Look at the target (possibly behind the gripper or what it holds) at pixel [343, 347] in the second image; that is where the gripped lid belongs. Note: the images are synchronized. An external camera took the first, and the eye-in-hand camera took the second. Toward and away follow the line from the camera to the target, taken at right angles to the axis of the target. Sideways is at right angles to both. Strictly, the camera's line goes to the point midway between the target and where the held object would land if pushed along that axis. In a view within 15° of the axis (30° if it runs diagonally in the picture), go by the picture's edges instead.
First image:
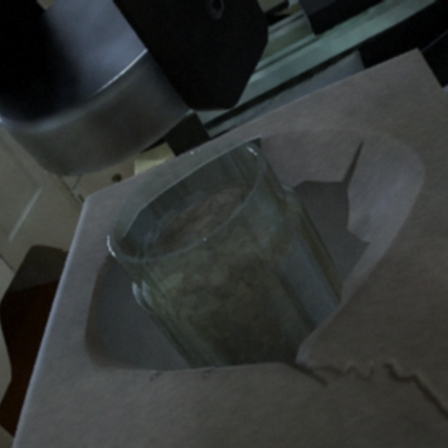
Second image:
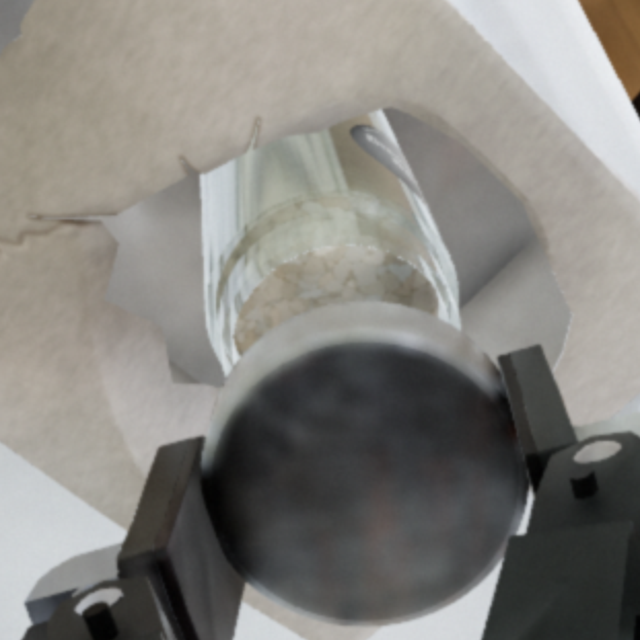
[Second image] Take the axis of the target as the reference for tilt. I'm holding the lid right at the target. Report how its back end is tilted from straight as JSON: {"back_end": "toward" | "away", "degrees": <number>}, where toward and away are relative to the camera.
{"back_end": "toward", "degrees": 10}

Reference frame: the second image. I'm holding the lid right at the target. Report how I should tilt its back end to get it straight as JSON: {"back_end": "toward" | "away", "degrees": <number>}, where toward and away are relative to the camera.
{"back_end": "away", "degrees": 10}

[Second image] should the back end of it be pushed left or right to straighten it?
right

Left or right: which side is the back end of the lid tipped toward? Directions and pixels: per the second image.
Left

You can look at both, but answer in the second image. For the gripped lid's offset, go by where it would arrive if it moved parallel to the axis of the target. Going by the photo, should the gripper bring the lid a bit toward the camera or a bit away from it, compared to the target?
A bit toward the camera, 2.9 mm.
